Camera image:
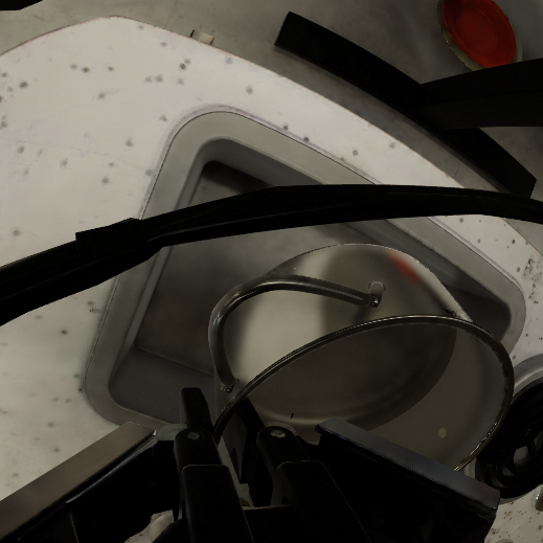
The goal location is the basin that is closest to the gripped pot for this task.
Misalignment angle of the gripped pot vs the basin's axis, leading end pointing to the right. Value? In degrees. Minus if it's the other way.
0
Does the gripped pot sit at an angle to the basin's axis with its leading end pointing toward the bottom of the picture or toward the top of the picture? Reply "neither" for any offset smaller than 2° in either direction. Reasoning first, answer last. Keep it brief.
Leading end at (334, 342)
30 mm back along its center line: (349, 389)
If it were straight, that would be at (356, 369)
The difference has a component of 22.4 px toward the bottom of the picture
At about 2.16 px/mm, that's 22.4 / 2.16 = 10.4 mm
Its tail end leans asin(10.4 / 30) = 20° that way, so its leading end points toward the top of the picture
=> up
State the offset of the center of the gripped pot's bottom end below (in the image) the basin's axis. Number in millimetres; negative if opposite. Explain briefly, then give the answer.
Leading end at (334, 342), basin at (334, 352)
Gap along the axis ≈ 34.4 mm
Pushed straight in, it lands at (313, 319)
Its miss has a component of 31.9 px toward the top of the picture
Scale that way ≈ 1.69 px/mm
Offset = 31.9 / 1.69 = 18.9 mm
=> -18.9
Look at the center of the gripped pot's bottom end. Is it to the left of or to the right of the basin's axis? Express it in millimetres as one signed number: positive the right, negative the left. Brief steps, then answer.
Leading end at (334, 342), basin at (334, 352)
Gap along the axis ≈ 34.4 mm
Pushed straight in, it lands at (313, 319)
Its miss has a component of 25.8 px to the left
Scale that way ≈ 1.64 px/mm
Offset = 25.8 / 1.64 = 15.7 mm
=> -15.7
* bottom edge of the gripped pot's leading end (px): (308, 411)
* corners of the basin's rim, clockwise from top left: (207, 131), (517, 312), (395, 499), (101, 400)
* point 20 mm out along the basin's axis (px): (346, 366)
